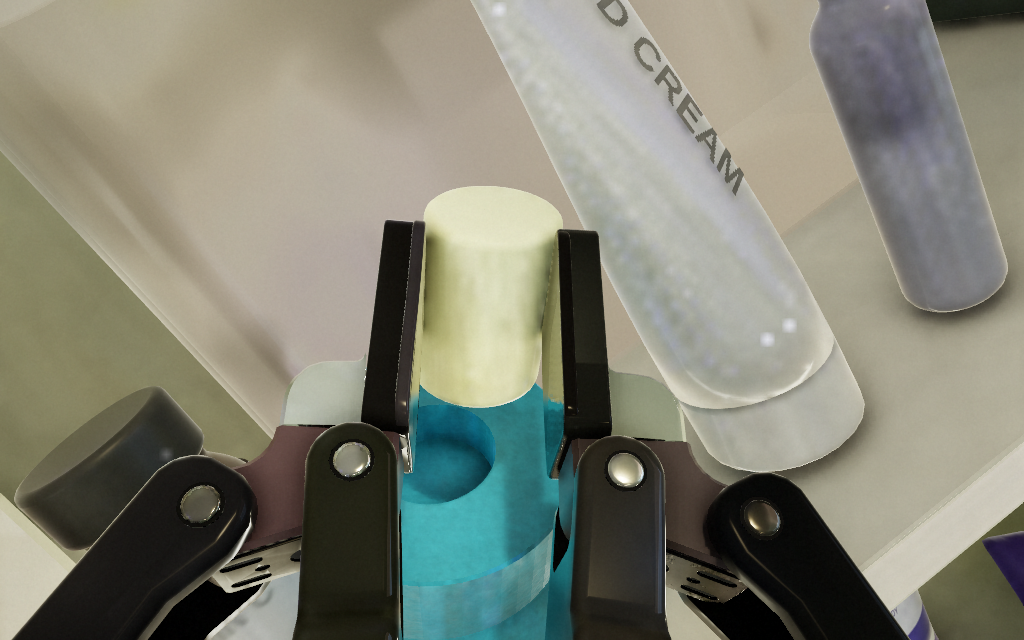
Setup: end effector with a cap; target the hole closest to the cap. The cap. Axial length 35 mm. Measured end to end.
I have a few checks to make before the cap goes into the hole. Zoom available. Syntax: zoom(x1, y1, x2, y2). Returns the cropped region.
zoom(300, 110, 740, 550)
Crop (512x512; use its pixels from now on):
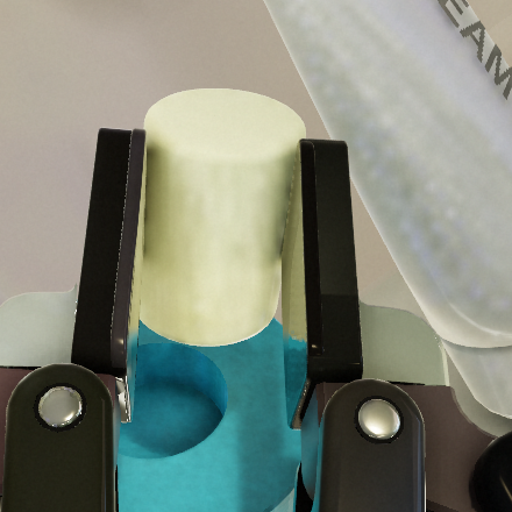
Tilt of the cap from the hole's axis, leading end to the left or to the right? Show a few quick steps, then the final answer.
Leading end at (204, 304)
30 mm back along its center line: (218, 146)
If it were straight, that would be at (204, 164)
The difference has a component of 15.7 px to the right
At about 6.61 px/mm, that's 15.7 / 6.61 = 2.4 mm
Its rear end leans asin(2.4 / 30) = 5° that way, so its leading end points to the left
Answer: Left
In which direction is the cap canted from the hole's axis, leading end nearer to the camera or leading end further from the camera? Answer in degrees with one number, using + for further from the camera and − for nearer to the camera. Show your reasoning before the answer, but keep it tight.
If it were straight, the cap would be seen about 44° from end-on
It's seen about 54° from end-on
Its rear end leans 54 - 44 = 10° further from the camera, so its leading end points nearer to the camera
Answer: -10
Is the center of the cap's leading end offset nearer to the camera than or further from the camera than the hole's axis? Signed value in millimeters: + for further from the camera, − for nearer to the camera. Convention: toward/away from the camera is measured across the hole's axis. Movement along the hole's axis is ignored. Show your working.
Leading end at (204, 304), hole at (155, 397)
Gap along the axis ≈ 26.8 mm
Pushed straight in, it lands at (204, 401)
Its miss has a component of 5.7 px nearer to the camera
Scale that way ≈ 4.19 px/mm
Offset = 5.7 / 4.19 = 1.4 mm
Answer: -1.4
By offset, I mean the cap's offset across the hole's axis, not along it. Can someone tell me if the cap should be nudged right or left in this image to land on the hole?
It should be nudged left.
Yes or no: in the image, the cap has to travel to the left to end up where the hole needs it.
Yes
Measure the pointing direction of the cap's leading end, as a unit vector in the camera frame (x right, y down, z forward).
[-0.10, 0.84, 0.53]
